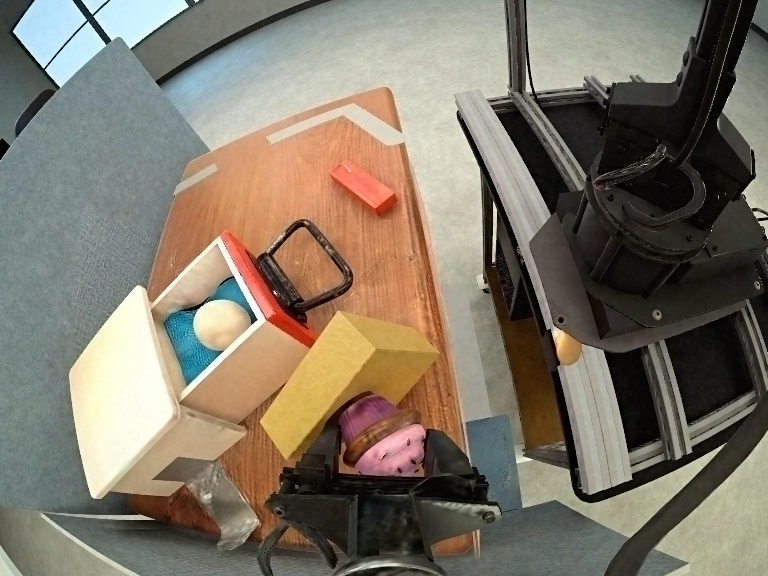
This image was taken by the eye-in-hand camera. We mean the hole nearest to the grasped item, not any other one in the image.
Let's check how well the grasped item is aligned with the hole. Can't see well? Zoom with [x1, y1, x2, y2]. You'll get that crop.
[280, 330, 450, 500]
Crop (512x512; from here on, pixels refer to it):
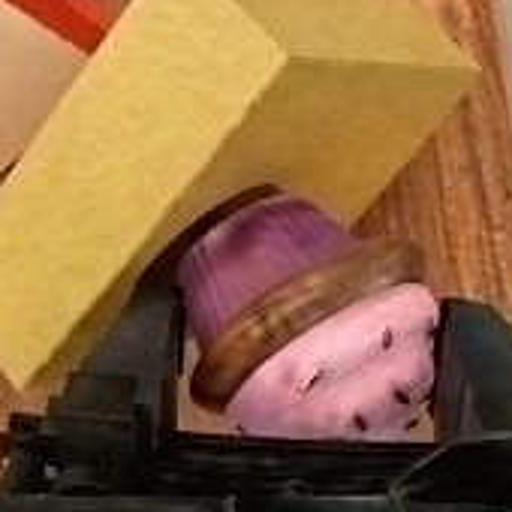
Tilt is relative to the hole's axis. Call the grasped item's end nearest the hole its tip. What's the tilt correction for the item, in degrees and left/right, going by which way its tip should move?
8° left
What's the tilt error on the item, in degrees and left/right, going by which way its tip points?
8° right
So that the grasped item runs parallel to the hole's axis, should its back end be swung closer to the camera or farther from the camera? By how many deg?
3° farther
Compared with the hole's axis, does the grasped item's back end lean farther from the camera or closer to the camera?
closer
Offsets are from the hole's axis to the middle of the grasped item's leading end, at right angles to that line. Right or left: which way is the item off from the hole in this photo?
It's off to the right.
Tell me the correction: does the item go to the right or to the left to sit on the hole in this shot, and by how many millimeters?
To the left, 7.0 millimeters
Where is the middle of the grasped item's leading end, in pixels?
(241, 238)
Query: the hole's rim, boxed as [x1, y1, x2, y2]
[127, 183, 283, 317]
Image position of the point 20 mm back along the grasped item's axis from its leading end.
(295, 318)
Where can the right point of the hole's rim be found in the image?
(282, 189)
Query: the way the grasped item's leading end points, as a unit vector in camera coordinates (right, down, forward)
[-0.55, -0.62, 0.57]
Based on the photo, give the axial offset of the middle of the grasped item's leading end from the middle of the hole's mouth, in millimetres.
2.3
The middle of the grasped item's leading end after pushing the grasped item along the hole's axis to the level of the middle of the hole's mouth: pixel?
(234, 230)
